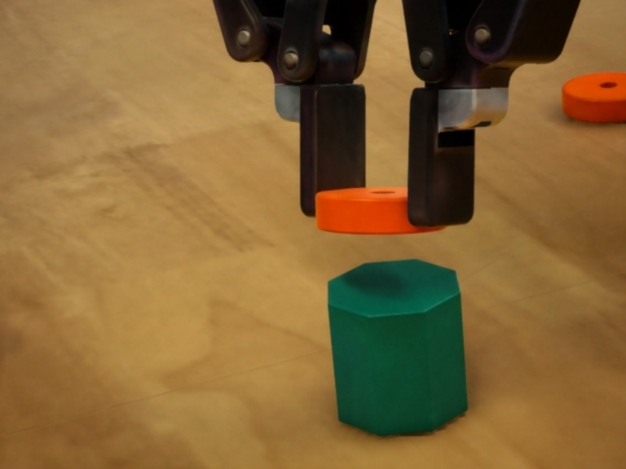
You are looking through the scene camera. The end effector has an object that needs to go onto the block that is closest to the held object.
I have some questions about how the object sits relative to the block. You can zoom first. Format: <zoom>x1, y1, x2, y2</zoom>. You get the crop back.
<zoom>290, 90, 530, 330</zoom>
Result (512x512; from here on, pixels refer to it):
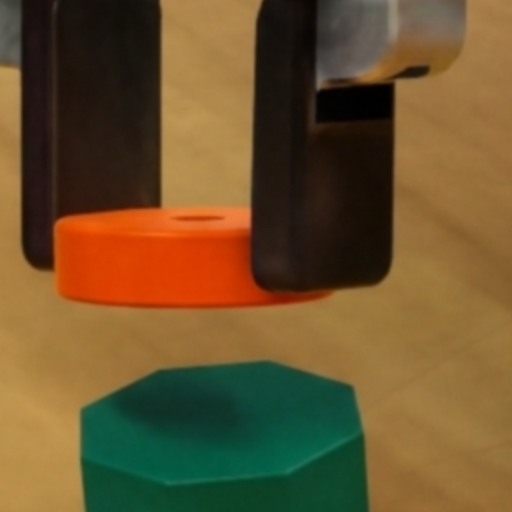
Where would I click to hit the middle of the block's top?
(220, 418)
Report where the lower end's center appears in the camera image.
(196, 294)
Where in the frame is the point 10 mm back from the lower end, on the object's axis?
(195, 218)
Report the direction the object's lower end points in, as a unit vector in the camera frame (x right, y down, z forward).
[0.01, 0.99, 0.11]
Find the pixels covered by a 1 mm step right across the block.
7.6
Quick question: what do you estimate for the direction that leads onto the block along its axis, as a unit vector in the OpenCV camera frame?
[0.09, 0.92, 0.38]
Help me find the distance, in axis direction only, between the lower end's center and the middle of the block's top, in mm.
17.6
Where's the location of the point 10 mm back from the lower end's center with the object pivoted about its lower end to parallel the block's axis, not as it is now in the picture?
(190, 223)
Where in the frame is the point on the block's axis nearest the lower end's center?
(210, 295)
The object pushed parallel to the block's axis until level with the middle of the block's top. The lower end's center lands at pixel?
(206, 417)
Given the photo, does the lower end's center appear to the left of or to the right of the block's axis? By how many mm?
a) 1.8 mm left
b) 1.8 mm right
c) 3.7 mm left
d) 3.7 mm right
a
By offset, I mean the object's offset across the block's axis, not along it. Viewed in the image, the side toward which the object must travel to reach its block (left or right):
Right
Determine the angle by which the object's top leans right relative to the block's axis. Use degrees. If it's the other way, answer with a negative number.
4.1
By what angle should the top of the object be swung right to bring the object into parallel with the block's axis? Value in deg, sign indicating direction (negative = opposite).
-4.1
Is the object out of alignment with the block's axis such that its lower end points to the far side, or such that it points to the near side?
Near side
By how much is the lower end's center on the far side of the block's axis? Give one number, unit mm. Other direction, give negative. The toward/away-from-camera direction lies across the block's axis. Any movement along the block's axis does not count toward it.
0.7
